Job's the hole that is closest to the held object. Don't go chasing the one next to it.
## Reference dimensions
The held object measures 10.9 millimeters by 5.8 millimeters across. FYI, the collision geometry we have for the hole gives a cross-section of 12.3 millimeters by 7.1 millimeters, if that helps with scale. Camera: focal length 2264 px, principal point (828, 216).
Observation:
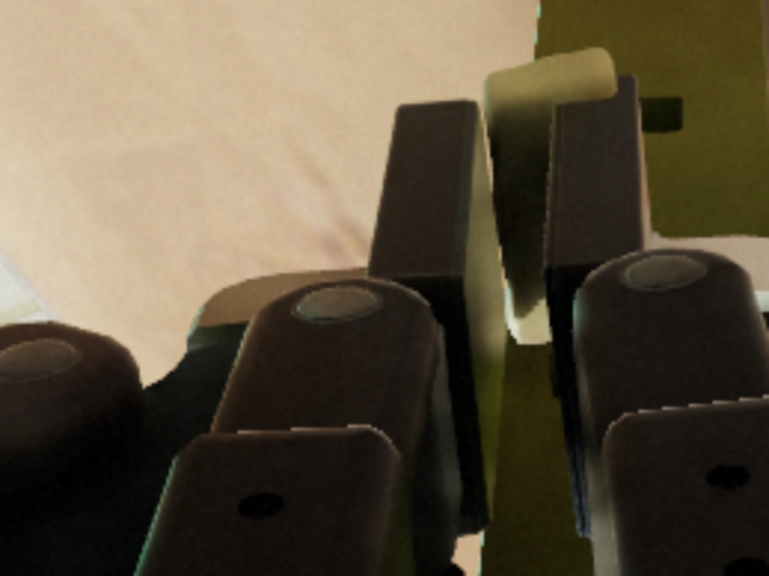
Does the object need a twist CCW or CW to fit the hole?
It needs a 9° twist CW.
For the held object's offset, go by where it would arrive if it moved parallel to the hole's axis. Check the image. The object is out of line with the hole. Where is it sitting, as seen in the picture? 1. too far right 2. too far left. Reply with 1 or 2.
2
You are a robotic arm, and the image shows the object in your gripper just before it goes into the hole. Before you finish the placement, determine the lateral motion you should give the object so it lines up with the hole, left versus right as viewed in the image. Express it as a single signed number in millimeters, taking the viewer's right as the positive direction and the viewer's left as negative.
+4.1 mm
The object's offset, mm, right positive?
-4.1 mm
